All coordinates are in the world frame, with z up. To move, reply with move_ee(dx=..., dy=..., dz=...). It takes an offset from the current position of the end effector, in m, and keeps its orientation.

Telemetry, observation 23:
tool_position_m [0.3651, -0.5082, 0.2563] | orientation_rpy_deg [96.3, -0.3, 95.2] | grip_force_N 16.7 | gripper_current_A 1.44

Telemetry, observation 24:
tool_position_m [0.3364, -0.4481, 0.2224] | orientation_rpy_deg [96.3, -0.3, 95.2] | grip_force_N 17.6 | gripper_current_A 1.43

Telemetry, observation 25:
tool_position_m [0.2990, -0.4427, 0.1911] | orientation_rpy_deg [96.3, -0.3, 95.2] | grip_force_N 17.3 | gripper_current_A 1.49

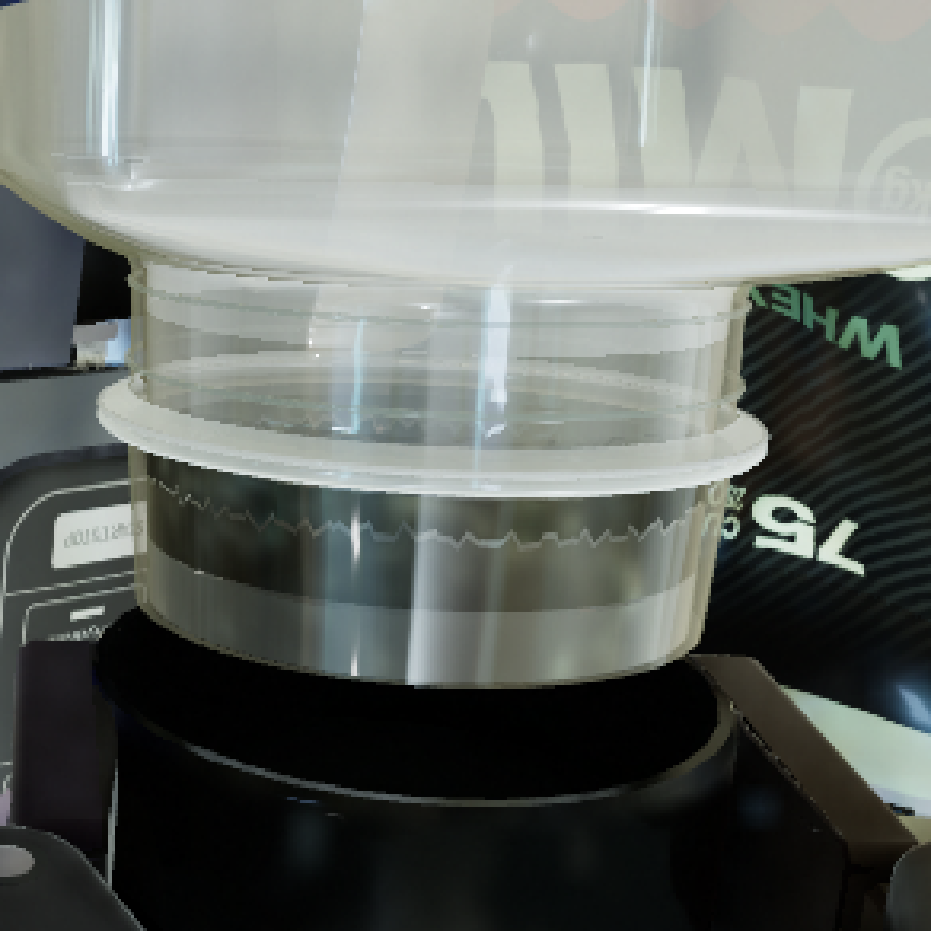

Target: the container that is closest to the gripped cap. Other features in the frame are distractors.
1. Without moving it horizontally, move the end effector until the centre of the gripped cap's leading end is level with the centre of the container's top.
move_ee(dx=0.0000, dy=0.0000, dz=-0.0051)
